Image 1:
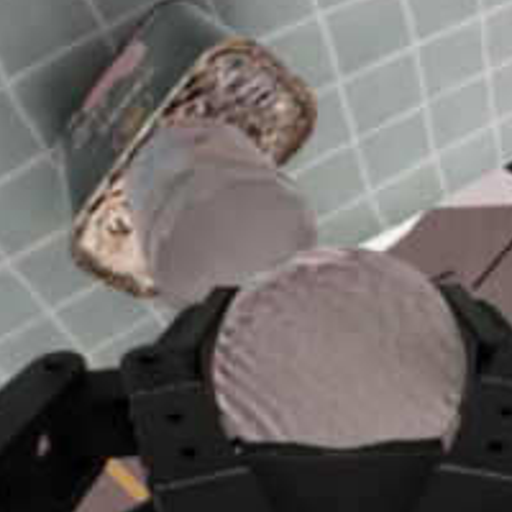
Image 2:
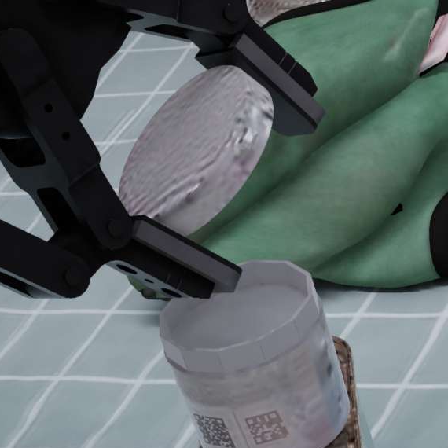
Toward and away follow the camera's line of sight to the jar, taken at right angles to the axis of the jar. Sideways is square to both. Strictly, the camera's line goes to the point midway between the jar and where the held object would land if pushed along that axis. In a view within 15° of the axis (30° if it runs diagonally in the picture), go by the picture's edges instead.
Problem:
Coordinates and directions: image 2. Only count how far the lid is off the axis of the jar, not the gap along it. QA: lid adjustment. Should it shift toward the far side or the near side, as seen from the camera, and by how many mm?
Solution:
Near side, 4.5 mm
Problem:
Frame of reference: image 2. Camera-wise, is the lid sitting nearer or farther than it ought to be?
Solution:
farther
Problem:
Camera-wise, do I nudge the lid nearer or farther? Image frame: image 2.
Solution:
nearer
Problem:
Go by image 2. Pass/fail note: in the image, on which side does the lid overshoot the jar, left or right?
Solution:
Right
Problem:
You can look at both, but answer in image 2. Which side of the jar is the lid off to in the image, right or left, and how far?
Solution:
Right, 5.8 mm
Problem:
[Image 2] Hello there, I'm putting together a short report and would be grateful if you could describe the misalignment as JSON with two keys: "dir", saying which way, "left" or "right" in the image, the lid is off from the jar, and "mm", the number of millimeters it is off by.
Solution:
{"dir": "right", "mm": 5.8}
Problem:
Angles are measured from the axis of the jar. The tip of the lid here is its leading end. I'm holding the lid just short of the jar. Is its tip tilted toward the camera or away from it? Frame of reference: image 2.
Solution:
Away from the camera.
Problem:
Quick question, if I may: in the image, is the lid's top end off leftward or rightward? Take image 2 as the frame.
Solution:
It is off 31° leftward.
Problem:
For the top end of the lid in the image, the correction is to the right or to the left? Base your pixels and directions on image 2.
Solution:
right
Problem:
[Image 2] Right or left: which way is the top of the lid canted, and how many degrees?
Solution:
Left, 31 degrees
